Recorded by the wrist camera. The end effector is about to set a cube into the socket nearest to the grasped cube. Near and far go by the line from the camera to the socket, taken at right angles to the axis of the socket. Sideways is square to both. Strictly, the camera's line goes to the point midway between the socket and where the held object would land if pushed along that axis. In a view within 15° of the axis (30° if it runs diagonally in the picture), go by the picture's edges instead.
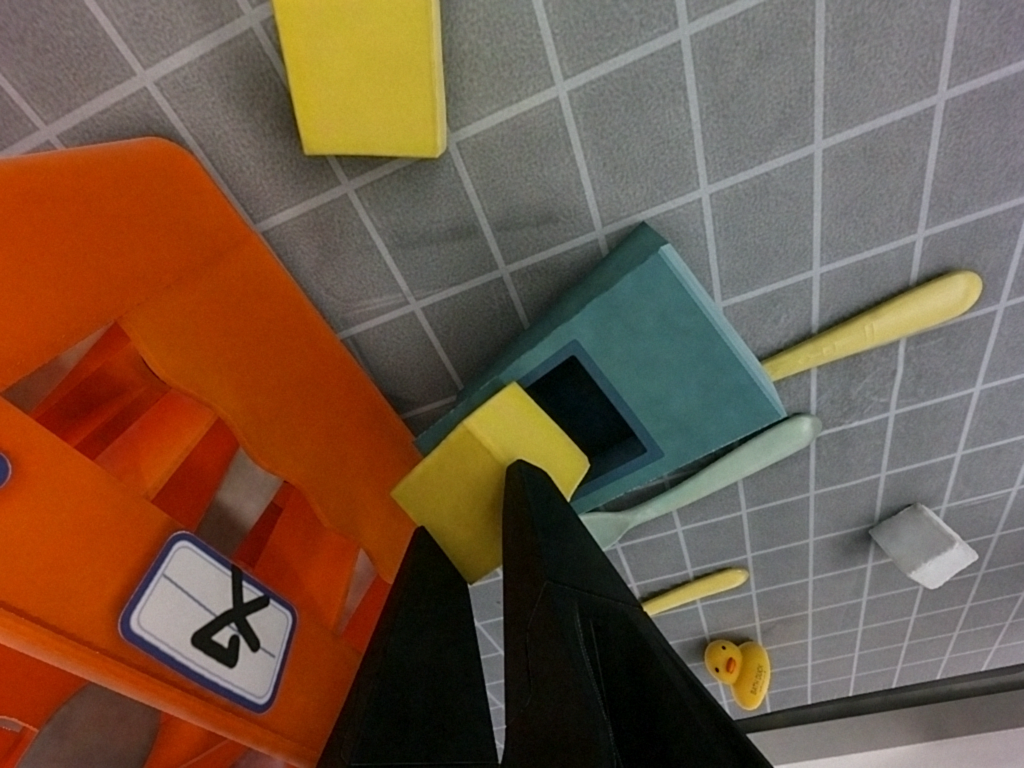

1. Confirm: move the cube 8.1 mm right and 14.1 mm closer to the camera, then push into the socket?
Not yet. Roll the cube 6° clockwise, as seen from its tail end. Then make that move, and slide it straight in.
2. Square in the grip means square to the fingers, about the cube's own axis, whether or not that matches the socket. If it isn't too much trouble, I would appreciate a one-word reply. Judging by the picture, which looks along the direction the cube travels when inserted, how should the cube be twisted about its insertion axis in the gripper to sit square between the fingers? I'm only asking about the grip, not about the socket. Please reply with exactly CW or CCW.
CW
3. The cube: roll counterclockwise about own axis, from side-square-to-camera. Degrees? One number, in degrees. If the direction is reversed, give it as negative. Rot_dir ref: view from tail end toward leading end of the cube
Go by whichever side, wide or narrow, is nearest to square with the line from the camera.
-10
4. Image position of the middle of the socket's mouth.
[564, 431]
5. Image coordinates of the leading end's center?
[516, 450]
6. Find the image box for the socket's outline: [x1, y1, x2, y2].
[490, 352, 648, 499]
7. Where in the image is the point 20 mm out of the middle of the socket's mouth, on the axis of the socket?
[543, 461]
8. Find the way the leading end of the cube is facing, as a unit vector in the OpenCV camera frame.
[0.37, -0.32, 0.87]
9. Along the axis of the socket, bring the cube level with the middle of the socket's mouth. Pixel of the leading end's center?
[521, 445]
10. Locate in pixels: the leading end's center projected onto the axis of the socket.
[560, 436]
